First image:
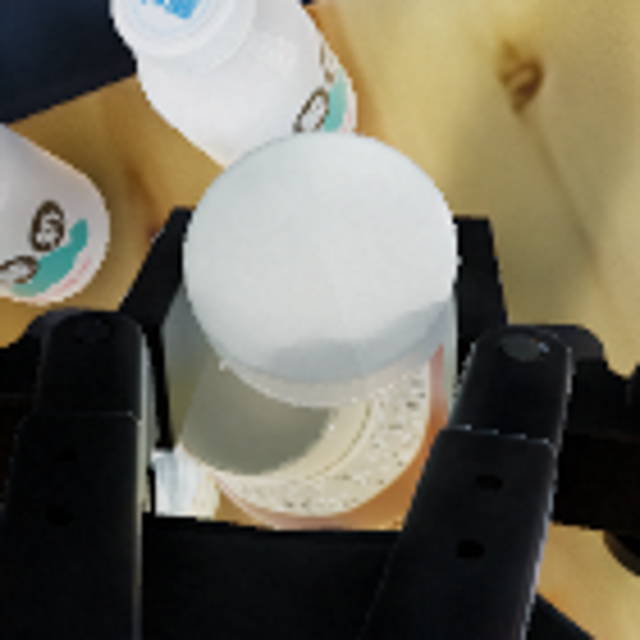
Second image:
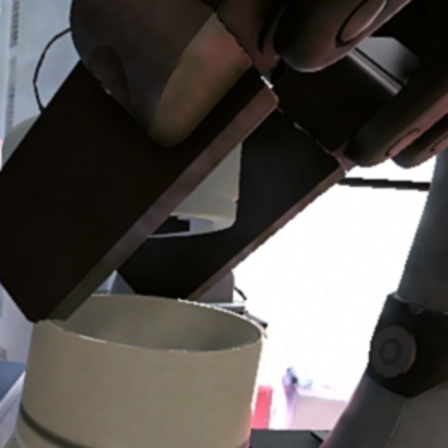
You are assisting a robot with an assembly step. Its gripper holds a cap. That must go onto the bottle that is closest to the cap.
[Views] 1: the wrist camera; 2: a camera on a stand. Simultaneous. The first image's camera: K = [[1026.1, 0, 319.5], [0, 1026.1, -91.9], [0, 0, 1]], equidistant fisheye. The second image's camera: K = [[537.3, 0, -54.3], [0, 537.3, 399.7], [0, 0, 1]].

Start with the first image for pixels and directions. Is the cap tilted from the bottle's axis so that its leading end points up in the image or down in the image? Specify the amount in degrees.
Down, 12 degrees
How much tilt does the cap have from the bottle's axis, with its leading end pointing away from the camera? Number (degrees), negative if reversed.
+5
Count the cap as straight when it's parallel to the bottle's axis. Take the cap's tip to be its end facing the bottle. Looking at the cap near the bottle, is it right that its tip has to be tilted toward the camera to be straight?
Yes
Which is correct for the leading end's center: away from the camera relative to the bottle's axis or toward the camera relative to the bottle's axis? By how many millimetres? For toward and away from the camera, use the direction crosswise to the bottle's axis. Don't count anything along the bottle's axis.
Toward, 9.3 mm
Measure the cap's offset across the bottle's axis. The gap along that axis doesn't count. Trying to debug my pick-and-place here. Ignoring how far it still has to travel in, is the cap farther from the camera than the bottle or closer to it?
Closer
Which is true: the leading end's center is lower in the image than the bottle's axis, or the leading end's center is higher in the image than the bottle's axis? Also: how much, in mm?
Higher, 19.1 mm
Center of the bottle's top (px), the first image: (247, 383)
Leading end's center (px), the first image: (327, 284)
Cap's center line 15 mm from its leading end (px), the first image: (318, 251)
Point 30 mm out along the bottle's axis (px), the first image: (179, 369)
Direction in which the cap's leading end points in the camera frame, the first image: [0.08, 0.63, 0.77]
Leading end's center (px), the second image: (109, 230)
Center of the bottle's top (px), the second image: (144, 318)
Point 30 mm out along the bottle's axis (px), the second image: (184, 84)
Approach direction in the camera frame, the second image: [-0.02, 0.91, 0.41]
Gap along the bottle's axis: 10.1 mm
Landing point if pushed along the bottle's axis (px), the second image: (102, 287)
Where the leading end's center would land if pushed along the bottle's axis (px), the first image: (341, 293)
